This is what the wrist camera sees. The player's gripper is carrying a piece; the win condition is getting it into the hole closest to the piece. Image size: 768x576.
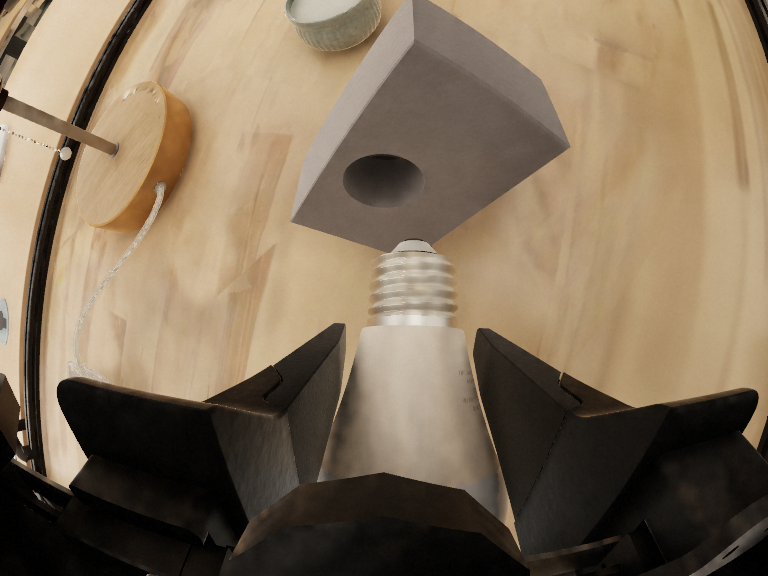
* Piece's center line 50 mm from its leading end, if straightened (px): [411, 409]
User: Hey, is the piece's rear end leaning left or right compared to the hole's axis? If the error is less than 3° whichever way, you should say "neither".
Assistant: neither
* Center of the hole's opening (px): [383, 183]
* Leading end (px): [414, 240]
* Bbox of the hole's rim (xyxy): [342, 154, 424, 207]
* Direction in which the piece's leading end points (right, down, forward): [0.03, -0.98, 0.21]
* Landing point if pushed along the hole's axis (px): [413, 182]
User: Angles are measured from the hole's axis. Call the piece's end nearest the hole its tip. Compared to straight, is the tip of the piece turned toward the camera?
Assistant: Yes
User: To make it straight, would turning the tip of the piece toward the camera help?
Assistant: No
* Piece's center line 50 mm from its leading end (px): [410, 408]
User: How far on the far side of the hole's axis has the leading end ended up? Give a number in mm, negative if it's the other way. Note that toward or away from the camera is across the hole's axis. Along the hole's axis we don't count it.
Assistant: -1
